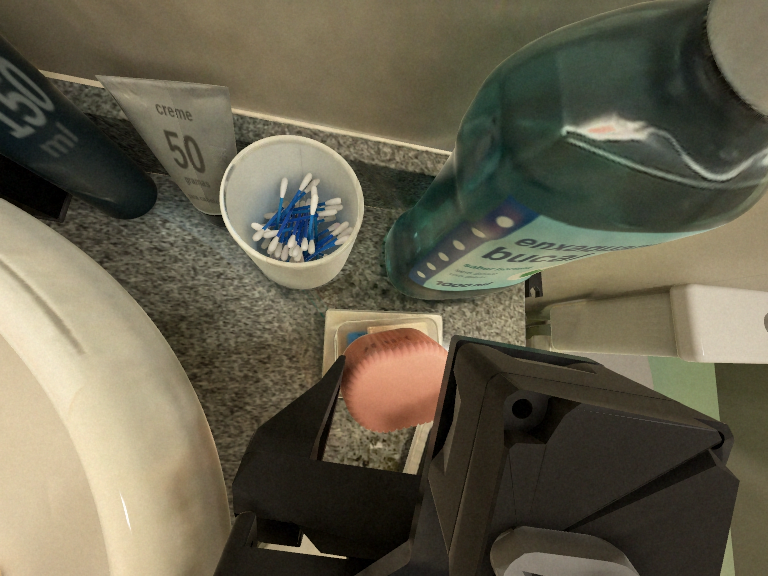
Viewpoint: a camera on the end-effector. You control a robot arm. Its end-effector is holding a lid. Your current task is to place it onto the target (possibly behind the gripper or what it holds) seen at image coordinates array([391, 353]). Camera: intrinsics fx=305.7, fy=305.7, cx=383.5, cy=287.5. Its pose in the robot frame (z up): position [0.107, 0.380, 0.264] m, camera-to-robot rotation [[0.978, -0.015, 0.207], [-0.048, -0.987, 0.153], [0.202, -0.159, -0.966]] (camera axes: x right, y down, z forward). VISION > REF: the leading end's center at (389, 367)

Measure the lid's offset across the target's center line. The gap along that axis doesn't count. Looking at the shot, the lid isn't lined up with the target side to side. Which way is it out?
Left
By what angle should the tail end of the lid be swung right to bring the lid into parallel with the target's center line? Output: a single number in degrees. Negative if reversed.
-1.3
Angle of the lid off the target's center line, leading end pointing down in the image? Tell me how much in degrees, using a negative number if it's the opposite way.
-9.2
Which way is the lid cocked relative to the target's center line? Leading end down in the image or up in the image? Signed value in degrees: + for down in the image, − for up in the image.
-9.2
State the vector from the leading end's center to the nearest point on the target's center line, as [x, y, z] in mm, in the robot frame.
[7.2, 7.2, 0.0]
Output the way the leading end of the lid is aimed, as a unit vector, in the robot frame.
[-0.02, 0.16, -0.99]
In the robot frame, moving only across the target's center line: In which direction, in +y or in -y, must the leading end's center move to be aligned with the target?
+y
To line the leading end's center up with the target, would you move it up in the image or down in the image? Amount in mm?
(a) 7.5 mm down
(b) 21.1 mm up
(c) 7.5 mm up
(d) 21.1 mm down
c
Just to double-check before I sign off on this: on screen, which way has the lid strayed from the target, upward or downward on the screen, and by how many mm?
Downward, 7.5 mm
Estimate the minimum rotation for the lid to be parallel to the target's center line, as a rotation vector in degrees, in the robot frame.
[-9, -1, 0]
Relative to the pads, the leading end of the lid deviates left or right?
left
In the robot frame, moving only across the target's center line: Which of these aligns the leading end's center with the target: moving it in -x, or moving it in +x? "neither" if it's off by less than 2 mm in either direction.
+x
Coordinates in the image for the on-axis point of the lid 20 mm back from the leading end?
(397, 376)
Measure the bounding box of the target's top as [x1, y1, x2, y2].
[337, 317, 442, 394]
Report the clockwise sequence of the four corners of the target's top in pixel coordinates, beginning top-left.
(337, 320), (437, 317), (442, 385), (339, 394)
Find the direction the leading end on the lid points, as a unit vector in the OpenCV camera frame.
[-0.22, 0.00, 0.98]
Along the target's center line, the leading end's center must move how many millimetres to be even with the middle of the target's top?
Hard to tell when looking along the axis: roughly 6 to 30 mm. A side view would help.
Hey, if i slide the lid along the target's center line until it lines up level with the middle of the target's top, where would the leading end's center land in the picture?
(382, 364)
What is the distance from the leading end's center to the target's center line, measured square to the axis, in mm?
10.2
